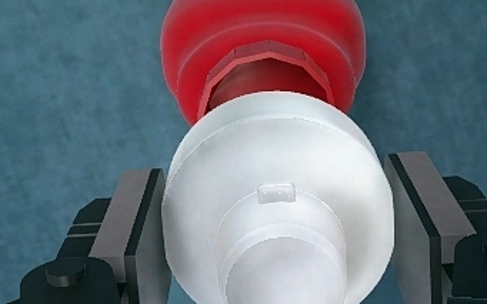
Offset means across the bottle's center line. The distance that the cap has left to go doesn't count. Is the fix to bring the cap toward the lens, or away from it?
Away from the lens, 2.8 mm.

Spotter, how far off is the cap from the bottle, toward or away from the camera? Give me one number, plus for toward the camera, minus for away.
+2.8 mm

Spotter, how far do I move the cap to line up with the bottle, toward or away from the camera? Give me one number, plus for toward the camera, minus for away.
-2.8 mm
